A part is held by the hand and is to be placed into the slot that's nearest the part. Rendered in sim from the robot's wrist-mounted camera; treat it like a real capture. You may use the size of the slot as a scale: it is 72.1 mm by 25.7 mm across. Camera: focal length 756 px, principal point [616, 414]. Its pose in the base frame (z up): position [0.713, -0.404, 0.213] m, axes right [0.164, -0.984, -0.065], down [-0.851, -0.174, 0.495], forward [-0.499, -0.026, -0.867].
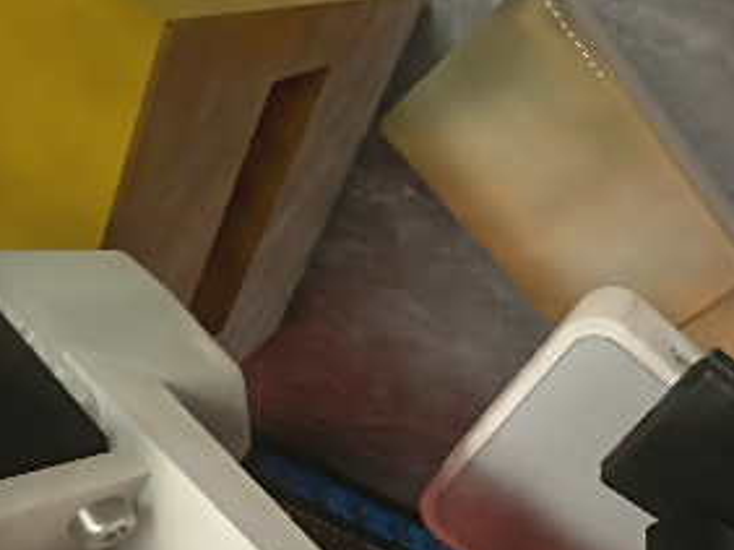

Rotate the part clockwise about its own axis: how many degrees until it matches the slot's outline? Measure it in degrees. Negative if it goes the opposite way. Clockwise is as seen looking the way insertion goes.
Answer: -2

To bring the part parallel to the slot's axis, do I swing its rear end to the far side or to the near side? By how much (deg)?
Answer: 2° to the far side

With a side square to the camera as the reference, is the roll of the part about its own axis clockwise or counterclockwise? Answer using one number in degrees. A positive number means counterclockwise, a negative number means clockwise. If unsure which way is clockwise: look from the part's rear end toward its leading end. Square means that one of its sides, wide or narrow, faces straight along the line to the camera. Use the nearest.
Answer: +30

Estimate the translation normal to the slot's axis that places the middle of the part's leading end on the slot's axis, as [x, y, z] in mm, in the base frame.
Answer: [0.1, 0.0, -5.0]

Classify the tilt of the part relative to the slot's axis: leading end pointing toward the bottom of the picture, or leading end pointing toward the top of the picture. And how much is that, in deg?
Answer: 8° up

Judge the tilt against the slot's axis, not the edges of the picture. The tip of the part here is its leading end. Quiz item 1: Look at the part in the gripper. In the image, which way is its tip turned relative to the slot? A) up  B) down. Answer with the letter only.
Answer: A

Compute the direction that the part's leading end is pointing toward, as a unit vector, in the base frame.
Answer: [0.49, 0.86, -0.11]

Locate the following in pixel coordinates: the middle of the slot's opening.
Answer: [243, 227]

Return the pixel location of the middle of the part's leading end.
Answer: [503, 394]

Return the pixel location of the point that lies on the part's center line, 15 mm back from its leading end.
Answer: [555, 436]

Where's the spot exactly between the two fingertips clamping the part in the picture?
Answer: [628, 485]

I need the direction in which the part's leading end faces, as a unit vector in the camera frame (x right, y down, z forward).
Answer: [-0.76, -0.62, -0.18]

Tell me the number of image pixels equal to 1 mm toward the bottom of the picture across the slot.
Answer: 4.8

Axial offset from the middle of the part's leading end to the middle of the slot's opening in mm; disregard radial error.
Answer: 64 mm

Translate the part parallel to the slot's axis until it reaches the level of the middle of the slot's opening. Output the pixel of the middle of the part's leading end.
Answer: [231, 234]
